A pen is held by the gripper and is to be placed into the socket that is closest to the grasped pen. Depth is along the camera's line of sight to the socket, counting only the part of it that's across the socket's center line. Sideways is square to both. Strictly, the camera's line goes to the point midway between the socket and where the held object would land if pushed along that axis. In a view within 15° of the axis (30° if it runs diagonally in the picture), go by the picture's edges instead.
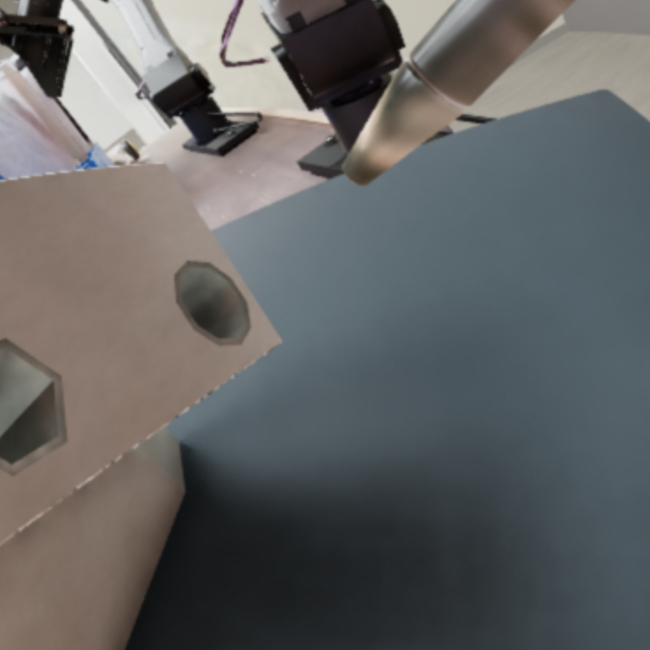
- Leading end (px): [353, 176]
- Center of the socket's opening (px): [214, 302]
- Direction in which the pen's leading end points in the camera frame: [-0.46, 0.44, 0.77]
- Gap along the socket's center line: 30.0 mm
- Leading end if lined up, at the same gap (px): [361, 194]
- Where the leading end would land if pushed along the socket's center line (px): [210, 284]
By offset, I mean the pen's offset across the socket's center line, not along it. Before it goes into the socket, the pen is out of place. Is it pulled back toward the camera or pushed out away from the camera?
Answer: Pushed out
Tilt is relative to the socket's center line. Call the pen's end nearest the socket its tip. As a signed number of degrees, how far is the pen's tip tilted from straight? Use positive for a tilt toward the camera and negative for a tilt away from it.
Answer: -11°
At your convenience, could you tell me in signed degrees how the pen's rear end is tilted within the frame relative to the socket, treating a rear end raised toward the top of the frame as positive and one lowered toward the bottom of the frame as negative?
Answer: +11°
